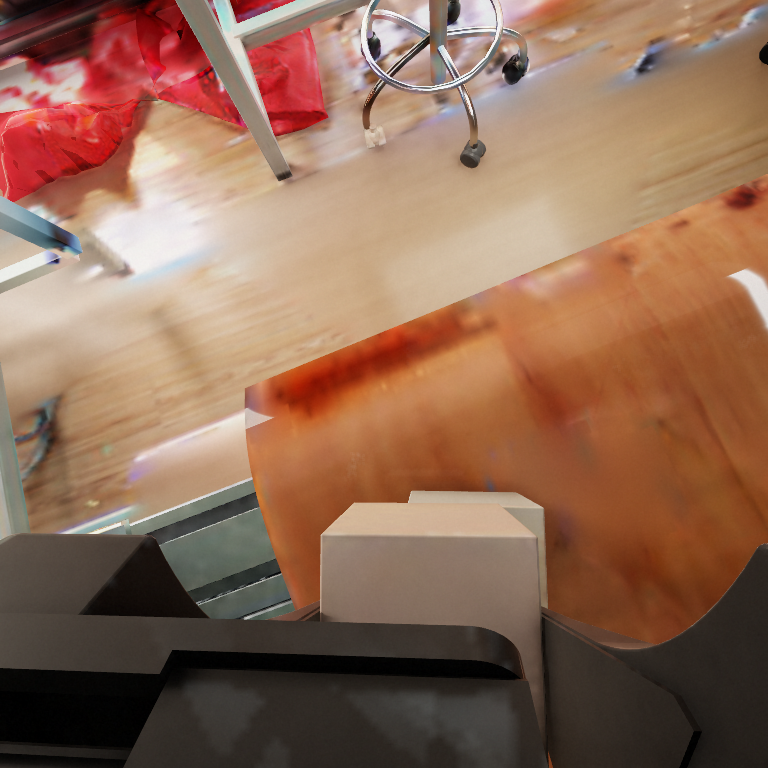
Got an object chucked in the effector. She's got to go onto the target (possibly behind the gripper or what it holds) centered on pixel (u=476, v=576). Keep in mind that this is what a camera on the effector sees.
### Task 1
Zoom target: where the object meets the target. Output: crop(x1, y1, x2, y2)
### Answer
crop(280, 338, 710, 768)
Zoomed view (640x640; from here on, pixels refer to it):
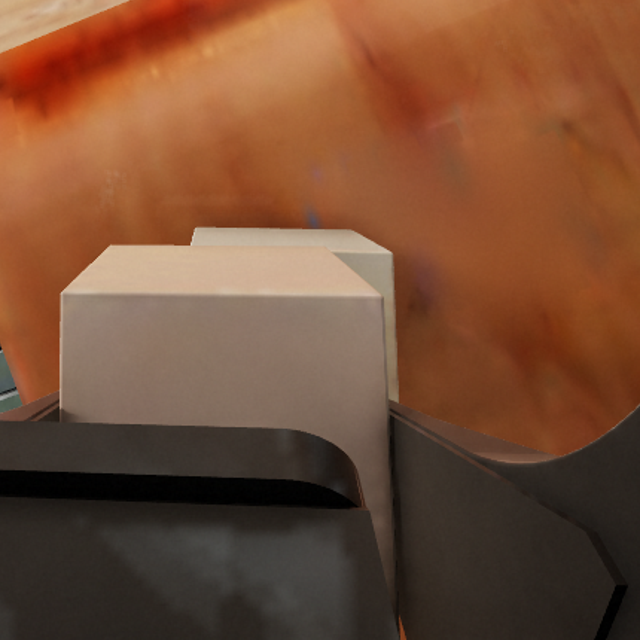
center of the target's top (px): (291,355)
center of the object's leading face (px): (218,357)
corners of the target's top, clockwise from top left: (188,247), (394,251), (403,472), (188,461)
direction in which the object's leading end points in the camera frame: [0.08, 0.12, 0.99]
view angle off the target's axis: 17°
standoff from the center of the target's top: 15.4 mm
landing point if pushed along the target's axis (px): (218,341)
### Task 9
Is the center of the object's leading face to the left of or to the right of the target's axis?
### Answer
left
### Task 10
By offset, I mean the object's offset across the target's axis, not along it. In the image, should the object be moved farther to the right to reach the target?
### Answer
Yes
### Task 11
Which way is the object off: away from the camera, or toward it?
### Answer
toward
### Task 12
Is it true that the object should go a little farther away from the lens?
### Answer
Yes
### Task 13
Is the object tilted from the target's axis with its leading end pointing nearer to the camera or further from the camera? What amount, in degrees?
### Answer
0°
